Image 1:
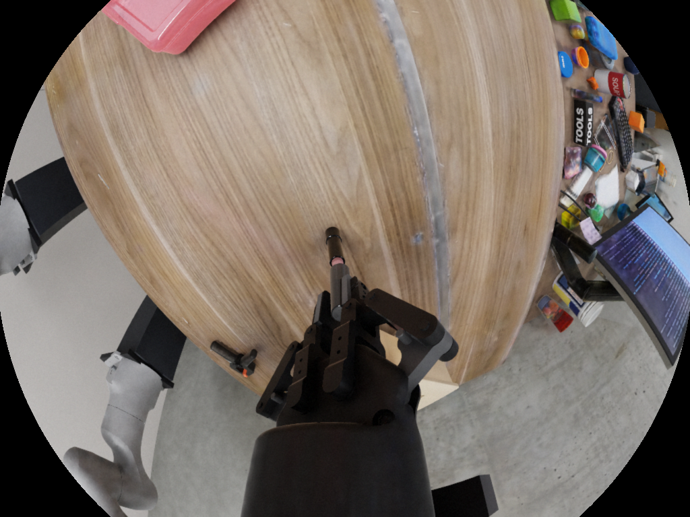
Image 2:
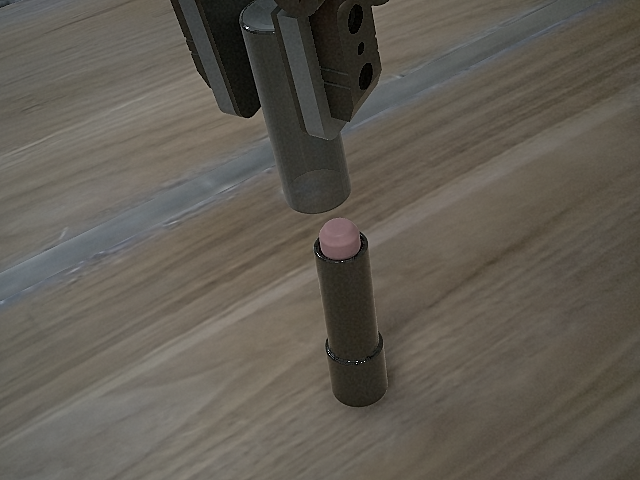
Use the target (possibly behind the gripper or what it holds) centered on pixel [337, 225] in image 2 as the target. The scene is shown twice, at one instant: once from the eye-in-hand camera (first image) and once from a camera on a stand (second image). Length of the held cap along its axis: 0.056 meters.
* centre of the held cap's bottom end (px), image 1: (339, 271)
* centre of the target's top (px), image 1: (338, 266)
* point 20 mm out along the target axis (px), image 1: (340, 279)
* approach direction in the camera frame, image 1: [-0.13, -0.57, 0.81]
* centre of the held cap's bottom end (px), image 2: (318, 191)
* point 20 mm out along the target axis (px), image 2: (330, 168)
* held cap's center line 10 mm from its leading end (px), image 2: (311, 163)
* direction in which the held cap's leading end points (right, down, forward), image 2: [0.17, 0.70, 0.69]
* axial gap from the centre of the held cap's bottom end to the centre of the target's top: 14 mm
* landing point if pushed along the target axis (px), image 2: (323, 229)
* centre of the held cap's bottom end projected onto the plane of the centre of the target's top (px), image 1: (338, 263)
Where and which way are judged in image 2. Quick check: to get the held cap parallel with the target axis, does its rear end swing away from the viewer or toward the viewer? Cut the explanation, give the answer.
away
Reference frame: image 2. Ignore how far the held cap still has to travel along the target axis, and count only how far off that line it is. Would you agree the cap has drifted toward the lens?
Yes
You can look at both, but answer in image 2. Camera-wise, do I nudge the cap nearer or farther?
farther
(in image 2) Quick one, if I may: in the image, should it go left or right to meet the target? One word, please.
right
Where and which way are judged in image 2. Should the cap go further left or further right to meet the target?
right
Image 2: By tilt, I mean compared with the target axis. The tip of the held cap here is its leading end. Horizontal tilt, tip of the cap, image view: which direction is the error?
Right
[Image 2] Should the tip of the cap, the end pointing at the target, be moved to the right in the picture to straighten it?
No
